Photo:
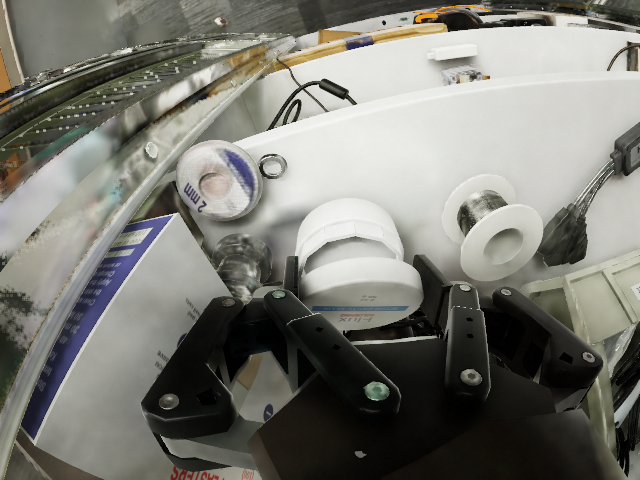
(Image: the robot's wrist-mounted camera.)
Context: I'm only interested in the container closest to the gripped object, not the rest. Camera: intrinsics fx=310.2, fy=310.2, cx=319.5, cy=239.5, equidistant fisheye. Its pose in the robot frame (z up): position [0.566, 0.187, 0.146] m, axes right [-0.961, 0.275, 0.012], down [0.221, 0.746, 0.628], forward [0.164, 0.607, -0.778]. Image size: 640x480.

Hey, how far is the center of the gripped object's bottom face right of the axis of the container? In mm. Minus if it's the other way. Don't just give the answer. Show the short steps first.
Leading end at (358, 288), container at (351, 275)
Gap along the axis ≈ 9.0 mm
Pushed straight on, it lands at (356, 275)
Its miss has a component of 5.1 px right
Scale that way ≈ 1.88 px/mm
Offset = 5.1 / 1.88 = 2.7 mm
Answer: +2.7
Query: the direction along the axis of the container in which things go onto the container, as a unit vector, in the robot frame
[0.00, 0.00, -1.00]
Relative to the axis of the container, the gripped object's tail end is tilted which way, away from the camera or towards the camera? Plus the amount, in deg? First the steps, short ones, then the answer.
If it were straight, the gripped object would be seen about 48° from end-on
It's seen about 65° from end-on
Its tail end leans 65 - 48 = 17° away from the camera, so its leading end points towards the camera
Answer: 17° away
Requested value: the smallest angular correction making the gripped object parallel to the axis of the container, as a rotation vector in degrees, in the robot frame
[16, -3, 0]
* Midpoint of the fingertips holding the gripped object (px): (355, 267)
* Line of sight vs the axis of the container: 46°
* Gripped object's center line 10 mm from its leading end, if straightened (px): (360, 303)
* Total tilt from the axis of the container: 17°
